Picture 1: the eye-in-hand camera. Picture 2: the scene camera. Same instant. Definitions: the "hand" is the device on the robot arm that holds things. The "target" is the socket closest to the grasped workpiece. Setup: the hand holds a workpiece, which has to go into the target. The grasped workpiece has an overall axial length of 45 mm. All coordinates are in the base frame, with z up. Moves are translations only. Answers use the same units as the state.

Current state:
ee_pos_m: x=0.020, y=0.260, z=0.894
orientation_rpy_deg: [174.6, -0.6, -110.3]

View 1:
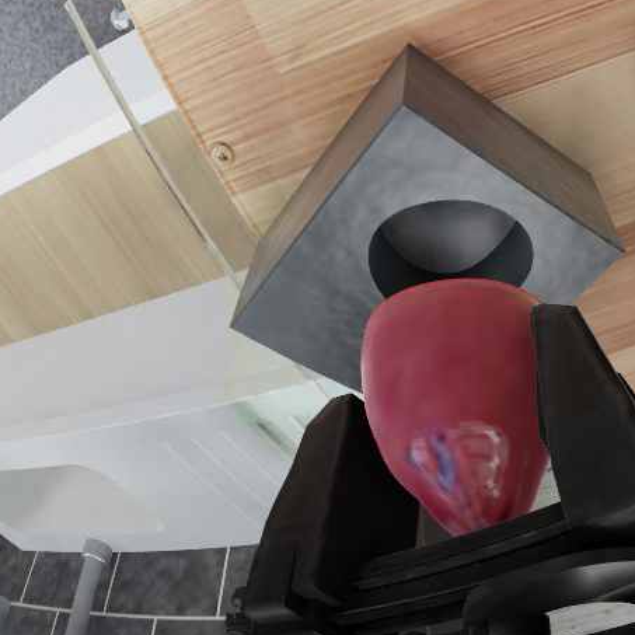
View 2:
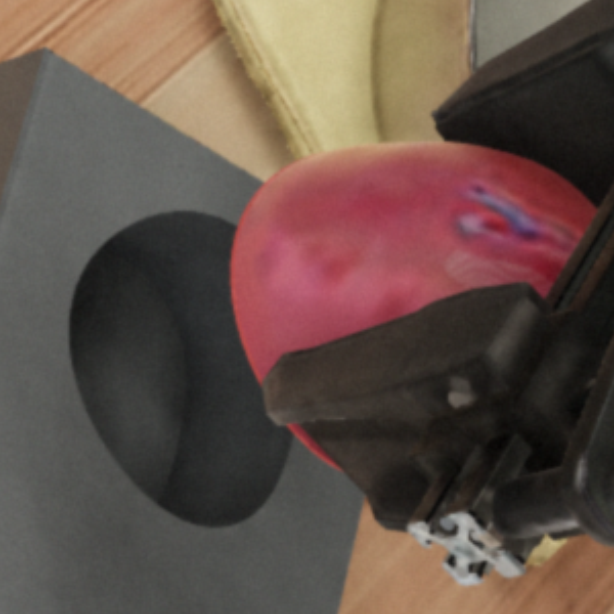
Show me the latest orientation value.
[174.6, -0.6, -110.3]
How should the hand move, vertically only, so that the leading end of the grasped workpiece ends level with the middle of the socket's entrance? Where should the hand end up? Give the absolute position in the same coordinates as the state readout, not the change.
x=0.020, y=0.260, z=0.862
